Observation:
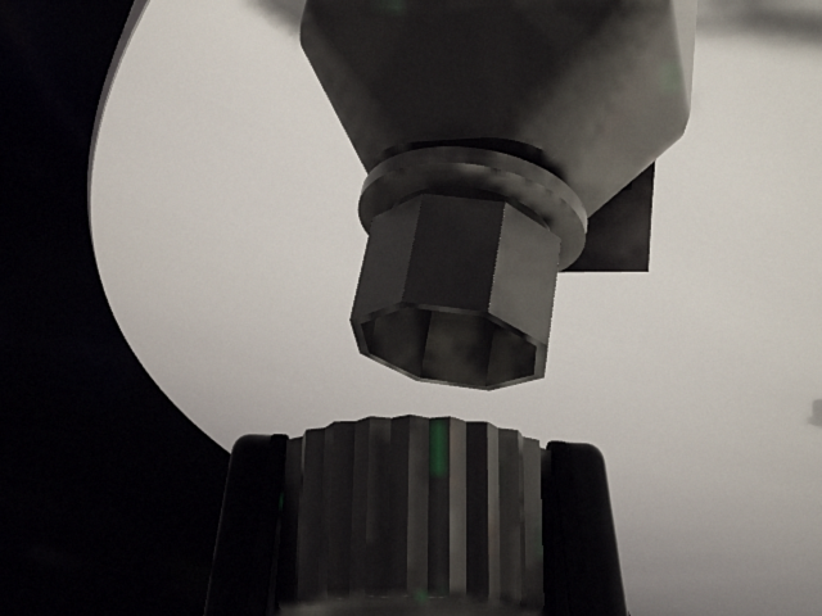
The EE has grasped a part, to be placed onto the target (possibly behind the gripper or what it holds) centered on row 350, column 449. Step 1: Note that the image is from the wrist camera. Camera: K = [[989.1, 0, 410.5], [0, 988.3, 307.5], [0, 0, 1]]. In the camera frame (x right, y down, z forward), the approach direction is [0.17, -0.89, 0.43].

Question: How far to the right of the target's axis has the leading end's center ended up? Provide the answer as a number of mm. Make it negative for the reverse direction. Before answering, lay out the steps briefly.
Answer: Leading end at (415, 462), target at (449, 350)
Gap along the axis ≈ 17.2 mm
Pushed straight on, it lands at (438, 334)
Its miss has a component of 13.5 px left
Scale that way ≈ 7.68 px/mm
Offset = 13.5 / 7.68 = 1.8 mm
=> -1.8
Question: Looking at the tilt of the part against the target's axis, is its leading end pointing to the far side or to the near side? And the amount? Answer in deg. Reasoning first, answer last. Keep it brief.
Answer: If it were straight, the part would be seen about 73° from end-on
It's seen about 72° from end-on
Its tail end leans 73 - 72 = 1° to the near side, so its leading end points to the far side
=> 1° to the far side
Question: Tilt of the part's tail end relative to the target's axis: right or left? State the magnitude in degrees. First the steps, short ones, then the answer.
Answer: Leading end at (415, 462)
10 mm back along its center line: (414, 545)
If it were straight, that would be at (400, 544)
The difference has a component of 13.4 px right
At about 8.6 px/mm, that's 13.4 / 8.6 = 1.6 mm
Its tail end leans asin(1.6 / 10) = 9° that way, so its leading end points left
=> 9° right
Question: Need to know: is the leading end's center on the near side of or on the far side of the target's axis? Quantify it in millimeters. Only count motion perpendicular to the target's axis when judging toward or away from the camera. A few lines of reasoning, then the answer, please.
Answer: Leading end at (415, 462), target at (449, 350)
Gap along the axis ≈ 17.2 mm
Pushed straight on, it lands at (438, 334)
Its miss has a component of 14.4 px to the near side
Scale that way ≈ 3.07 px/mm
Offset = 14.4 / 3.07 = 4.7 mm
=> 4.7 mm to the near side
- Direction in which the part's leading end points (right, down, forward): [0.02, -0.89, 0.45]
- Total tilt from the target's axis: 9°
